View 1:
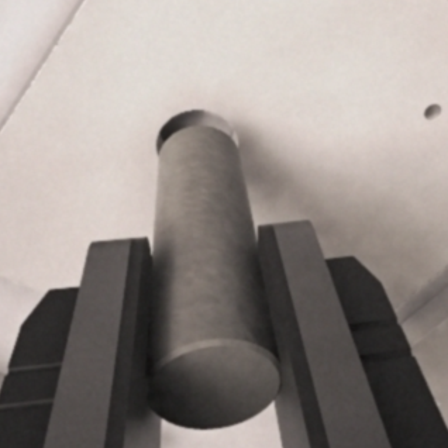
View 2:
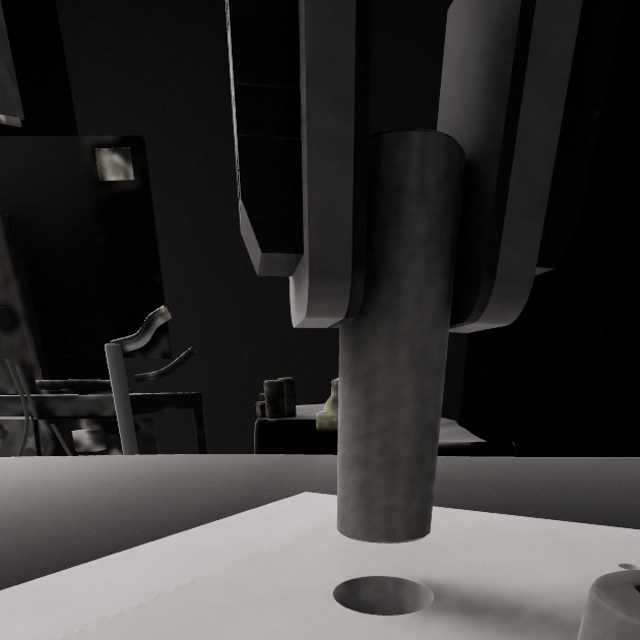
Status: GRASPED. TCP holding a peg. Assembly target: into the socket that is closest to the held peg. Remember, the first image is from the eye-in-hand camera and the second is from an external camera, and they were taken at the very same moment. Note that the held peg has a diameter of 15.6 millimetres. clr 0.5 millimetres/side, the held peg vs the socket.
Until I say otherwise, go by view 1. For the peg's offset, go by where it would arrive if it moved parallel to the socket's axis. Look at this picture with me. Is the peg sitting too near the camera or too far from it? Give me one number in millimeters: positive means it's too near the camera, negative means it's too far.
+2.9 mm
